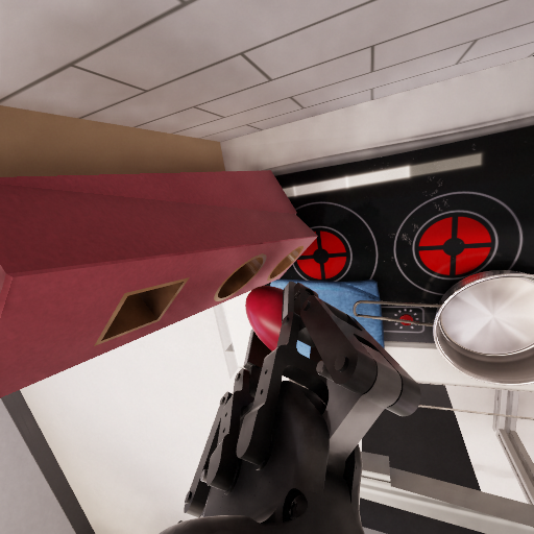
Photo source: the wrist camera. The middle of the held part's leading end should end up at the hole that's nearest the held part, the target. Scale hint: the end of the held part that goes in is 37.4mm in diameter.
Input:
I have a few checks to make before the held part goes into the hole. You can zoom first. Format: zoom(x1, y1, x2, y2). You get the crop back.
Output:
zoom(180, 230, 300, 350)
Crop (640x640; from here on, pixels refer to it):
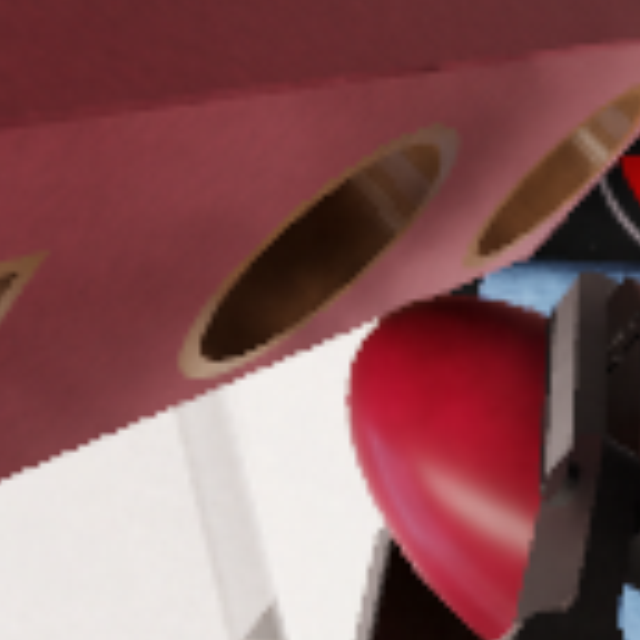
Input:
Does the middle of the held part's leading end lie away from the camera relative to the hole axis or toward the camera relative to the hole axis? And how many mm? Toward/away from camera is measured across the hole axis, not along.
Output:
Can't tell exactly from this view: somewhere between 4 mm away and 15 mm away. A closer look or another angle would help.
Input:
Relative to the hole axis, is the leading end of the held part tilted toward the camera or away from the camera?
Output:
toward
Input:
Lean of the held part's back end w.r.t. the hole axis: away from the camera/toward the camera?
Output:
away
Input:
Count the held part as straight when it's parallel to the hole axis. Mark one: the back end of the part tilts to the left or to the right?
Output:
right
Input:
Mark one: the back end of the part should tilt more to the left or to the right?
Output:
left
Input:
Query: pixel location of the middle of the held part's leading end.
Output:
(370, 328)
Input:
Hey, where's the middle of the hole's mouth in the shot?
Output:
(325, 254)
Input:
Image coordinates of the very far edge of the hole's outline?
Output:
(349, 282)
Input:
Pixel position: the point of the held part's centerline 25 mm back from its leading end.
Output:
(514, 457)
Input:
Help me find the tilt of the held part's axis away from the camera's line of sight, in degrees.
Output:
86°
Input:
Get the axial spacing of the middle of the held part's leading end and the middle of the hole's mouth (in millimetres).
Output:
8 mm
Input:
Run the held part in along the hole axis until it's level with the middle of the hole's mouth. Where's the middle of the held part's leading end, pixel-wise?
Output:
(329, 283)
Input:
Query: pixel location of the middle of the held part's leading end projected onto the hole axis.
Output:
(368, 302)
